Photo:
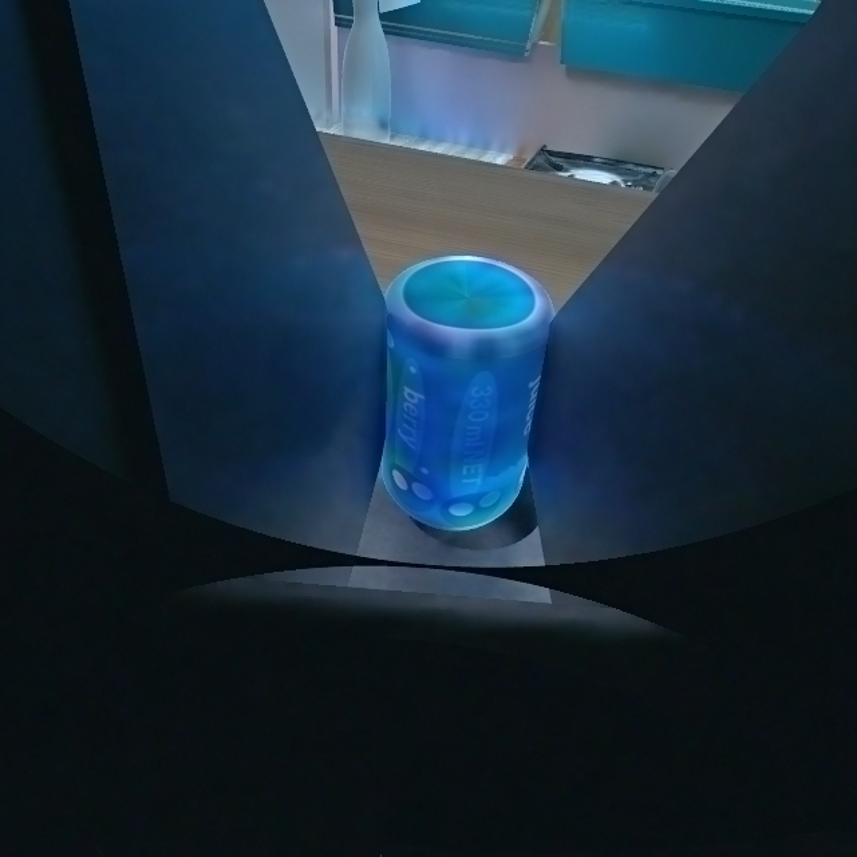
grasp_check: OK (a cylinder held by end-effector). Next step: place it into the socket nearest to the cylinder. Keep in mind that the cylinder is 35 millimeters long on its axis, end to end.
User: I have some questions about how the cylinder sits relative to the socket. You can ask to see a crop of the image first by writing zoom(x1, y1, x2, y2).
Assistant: zoom(190, 240, 620, 670)
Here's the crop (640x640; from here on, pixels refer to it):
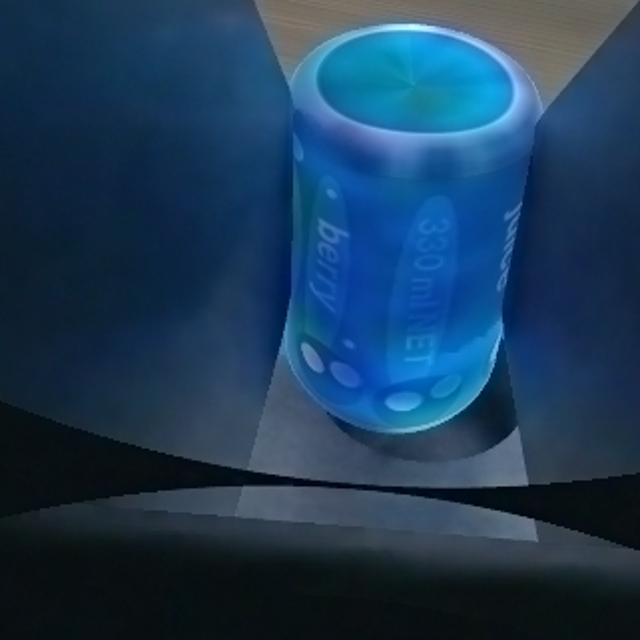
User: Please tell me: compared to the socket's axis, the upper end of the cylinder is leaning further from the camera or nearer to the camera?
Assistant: nearer
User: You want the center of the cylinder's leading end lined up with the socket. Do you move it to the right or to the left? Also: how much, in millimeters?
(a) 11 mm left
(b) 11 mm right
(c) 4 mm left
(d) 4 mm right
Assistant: d
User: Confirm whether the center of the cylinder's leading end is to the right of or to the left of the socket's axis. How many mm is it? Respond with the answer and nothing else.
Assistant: left, 4 mm
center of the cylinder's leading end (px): (389, 361)
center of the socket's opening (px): (422, 378)
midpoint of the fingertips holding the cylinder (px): (394, 195)
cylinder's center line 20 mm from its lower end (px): (405, 216)
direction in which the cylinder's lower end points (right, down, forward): [-0.05, 0.72, 0.69]
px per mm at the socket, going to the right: 9.5
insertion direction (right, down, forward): [-0.05, 0.78, 0.62]
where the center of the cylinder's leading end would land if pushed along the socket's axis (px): (388, 374)
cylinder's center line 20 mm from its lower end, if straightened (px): (405, 204)
